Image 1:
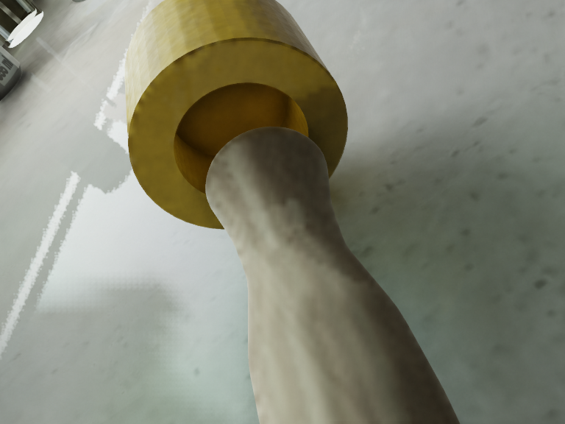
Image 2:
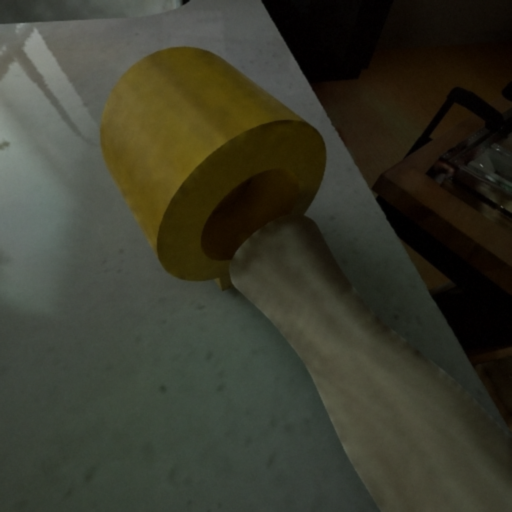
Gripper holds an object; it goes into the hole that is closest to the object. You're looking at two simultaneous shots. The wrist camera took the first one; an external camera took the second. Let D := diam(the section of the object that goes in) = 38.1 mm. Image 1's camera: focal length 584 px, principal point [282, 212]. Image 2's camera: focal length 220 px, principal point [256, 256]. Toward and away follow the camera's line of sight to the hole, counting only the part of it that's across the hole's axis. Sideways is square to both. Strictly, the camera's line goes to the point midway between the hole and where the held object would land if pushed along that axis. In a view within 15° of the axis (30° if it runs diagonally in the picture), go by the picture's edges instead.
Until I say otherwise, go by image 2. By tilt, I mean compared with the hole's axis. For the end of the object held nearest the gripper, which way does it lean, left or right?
left

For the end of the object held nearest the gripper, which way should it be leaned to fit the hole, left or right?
right

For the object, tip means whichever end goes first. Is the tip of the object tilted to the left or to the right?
The tip is tilted to the right.

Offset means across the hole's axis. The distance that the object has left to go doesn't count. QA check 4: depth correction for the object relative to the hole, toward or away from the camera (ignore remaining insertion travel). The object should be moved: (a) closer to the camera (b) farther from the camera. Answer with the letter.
a

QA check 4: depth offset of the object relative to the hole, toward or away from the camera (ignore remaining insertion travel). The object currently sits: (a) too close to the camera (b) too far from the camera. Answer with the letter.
b

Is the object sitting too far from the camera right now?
Yes

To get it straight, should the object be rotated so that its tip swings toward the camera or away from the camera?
Away from the camera

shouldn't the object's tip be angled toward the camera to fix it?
no
